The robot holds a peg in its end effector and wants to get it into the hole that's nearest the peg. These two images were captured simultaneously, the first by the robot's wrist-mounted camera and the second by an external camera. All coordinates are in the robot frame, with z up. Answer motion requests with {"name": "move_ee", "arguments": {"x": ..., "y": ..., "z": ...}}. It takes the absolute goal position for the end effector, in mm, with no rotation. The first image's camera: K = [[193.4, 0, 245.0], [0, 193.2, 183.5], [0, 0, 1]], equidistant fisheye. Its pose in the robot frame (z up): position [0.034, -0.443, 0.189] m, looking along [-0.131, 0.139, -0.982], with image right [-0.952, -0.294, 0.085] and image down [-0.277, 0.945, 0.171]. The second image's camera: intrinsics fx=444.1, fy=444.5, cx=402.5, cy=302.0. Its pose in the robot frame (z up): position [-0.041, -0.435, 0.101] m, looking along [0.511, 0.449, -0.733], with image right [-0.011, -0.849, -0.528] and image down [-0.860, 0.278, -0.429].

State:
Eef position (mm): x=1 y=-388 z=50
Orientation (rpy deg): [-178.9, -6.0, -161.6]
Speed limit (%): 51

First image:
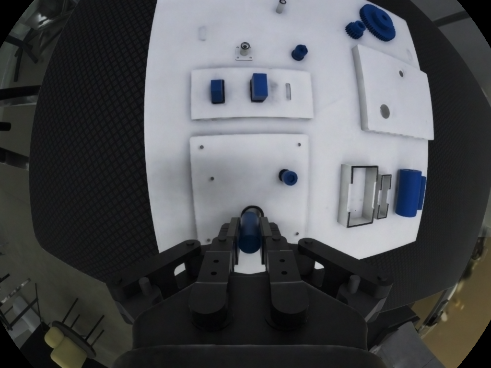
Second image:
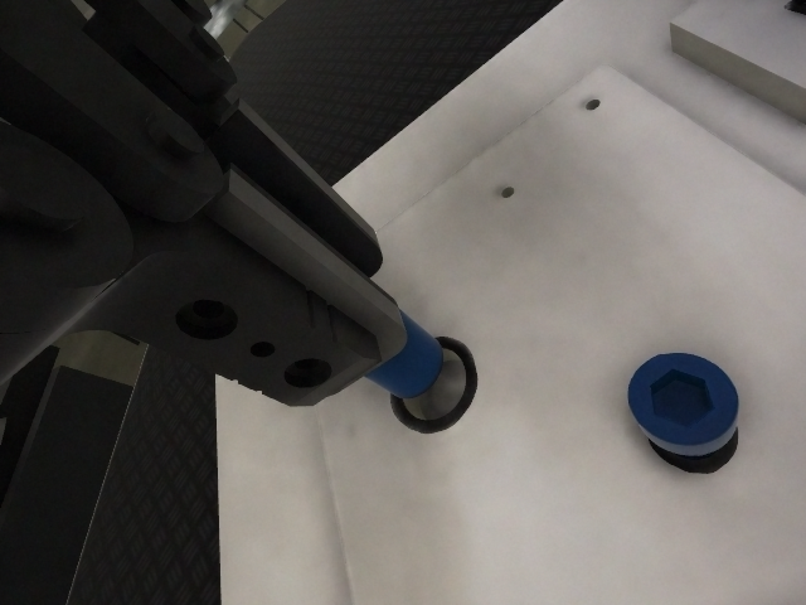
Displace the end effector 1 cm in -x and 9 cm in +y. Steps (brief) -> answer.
Now at x=1 y=-388 z=50
Move by x=-10 y=90 z=0
x: 1 - 10 = -9
y: -388 + 90 = -298
z: 50 + 0 = 50
Final answer: {"name": "move_ee", "arguments": {"x": -9, "y": -298, "z": 50}}
